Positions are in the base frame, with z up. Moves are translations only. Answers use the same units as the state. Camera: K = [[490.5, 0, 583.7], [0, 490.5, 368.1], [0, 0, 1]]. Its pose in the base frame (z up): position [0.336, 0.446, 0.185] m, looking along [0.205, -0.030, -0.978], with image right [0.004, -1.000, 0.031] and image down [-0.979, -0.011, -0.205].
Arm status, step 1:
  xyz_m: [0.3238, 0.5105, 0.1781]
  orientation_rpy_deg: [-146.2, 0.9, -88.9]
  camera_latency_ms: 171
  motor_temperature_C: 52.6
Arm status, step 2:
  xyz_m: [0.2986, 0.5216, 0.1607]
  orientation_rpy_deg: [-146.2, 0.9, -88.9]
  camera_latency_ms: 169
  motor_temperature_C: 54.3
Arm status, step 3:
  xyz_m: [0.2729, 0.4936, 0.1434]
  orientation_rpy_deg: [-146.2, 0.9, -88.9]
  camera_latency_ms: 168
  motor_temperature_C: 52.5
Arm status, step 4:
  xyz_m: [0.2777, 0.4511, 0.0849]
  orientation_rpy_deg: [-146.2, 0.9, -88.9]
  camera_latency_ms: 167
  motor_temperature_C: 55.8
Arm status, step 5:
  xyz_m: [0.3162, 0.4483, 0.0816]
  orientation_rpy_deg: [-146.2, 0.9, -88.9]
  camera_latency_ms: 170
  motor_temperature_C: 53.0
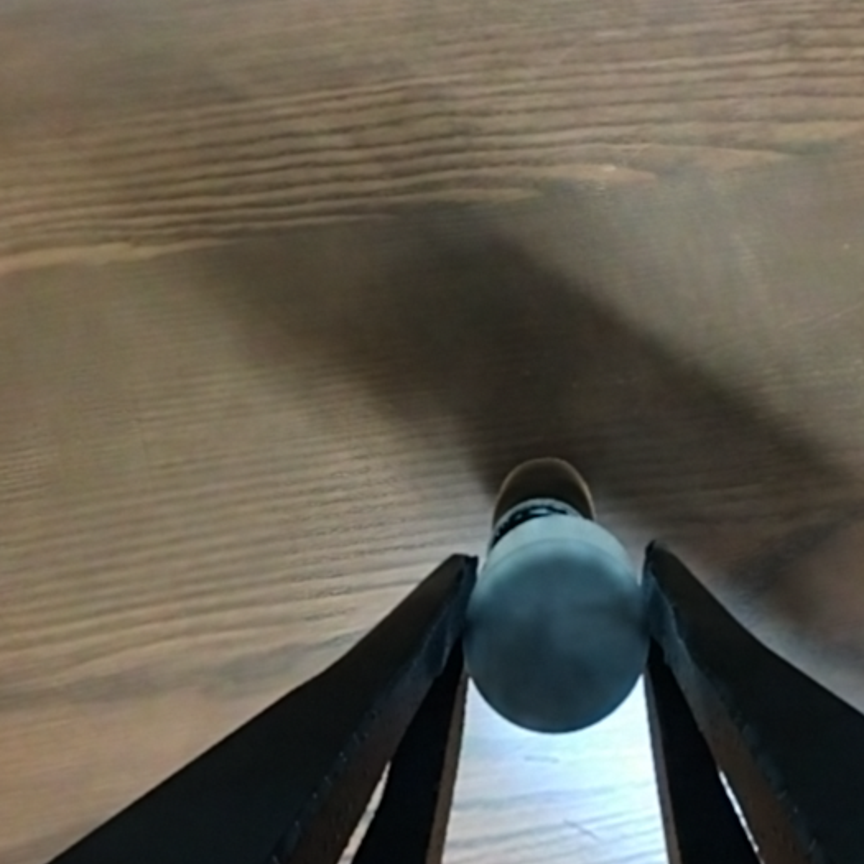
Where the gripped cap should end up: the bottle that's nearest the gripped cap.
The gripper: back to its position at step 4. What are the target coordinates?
[0.2777, 0.4511, 0.0849]
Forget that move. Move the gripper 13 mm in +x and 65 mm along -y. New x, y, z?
[0.3292, 0.3833, 0.0816]
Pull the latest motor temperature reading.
53.0 C
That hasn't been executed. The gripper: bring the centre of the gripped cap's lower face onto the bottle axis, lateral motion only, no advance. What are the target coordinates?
[0.3165, 0.4536, 0.0816]
